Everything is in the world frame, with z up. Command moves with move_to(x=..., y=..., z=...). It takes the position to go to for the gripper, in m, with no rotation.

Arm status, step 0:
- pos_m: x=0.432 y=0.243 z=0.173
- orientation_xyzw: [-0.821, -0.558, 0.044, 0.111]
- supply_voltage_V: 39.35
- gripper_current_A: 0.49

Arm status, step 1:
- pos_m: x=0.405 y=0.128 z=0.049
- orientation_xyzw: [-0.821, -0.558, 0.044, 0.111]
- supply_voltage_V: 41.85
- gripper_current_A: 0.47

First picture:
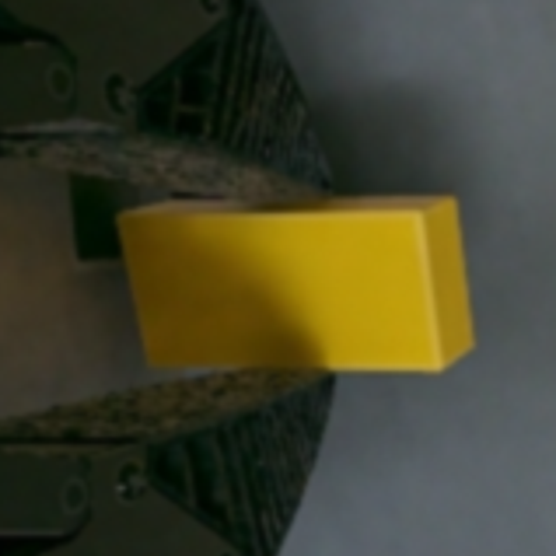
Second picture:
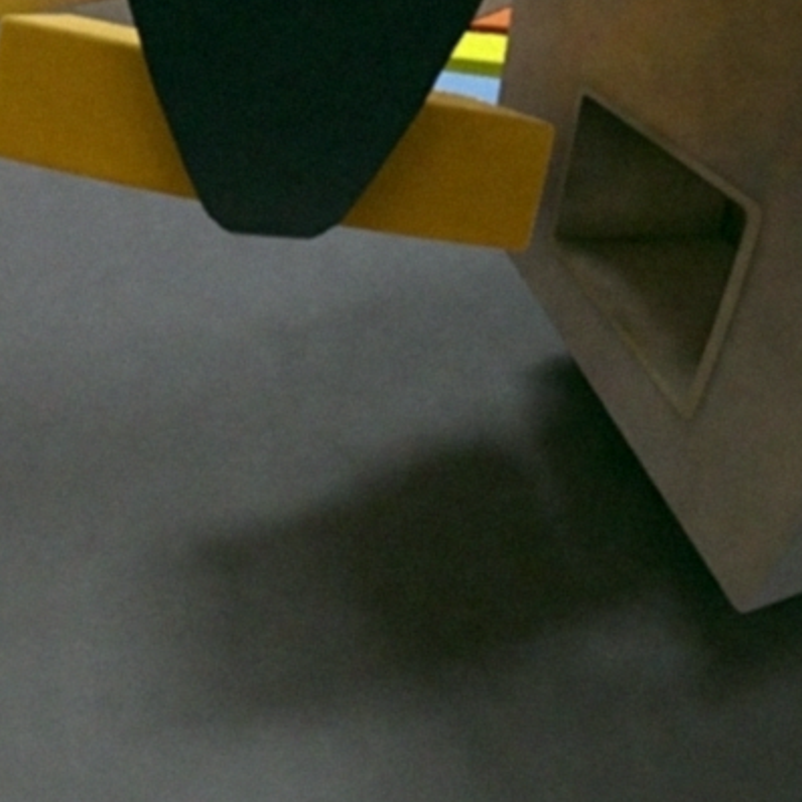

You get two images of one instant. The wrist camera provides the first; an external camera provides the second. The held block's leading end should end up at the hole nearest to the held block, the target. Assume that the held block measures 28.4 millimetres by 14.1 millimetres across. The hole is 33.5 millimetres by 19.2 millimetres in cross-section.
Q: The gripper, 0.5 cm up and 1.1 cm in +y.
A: move_to(x=0.405, y=0.139, z=0.054)
